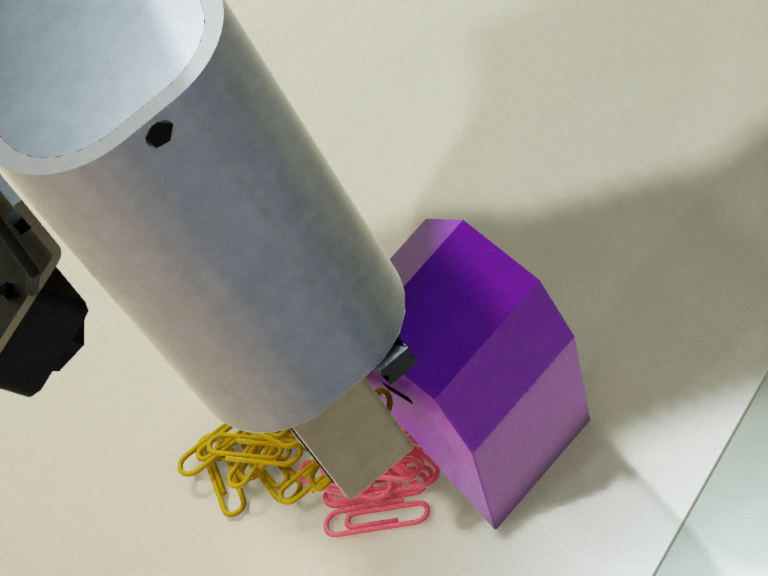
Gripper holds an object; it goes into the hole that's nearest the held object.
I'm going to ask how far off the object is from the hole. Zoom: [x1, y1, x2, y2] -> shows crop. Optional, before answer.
[350, 330, 450, 430]
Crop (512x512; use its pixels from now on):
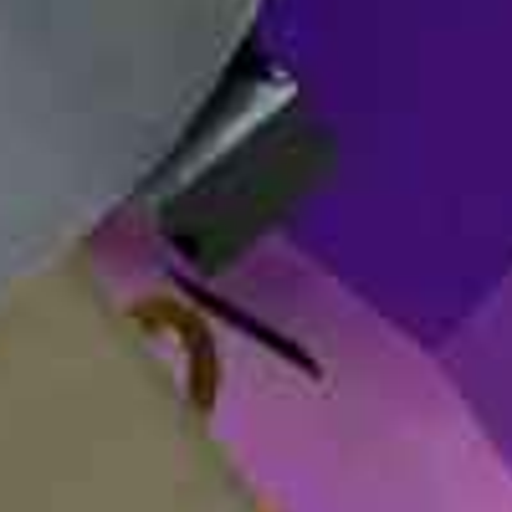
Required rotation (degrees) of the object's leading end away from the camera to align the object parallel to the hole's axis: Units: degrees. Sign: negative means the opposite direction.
+23
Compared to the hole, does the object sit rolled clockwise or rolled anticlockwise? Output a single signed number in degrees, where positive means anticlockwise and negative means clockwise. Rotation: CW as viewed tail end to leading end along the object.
-1
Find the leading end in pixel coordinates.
(199, 313)
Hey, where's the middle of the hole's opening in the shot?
(244, 322)
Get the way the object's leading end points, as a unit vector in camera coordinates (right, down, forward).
[0.59, -0.79, -0.17]
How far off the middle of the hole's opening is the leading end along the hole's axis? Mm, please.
1.3 mm
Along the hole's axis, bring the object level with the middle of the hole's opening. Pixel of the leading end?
(217, 292)
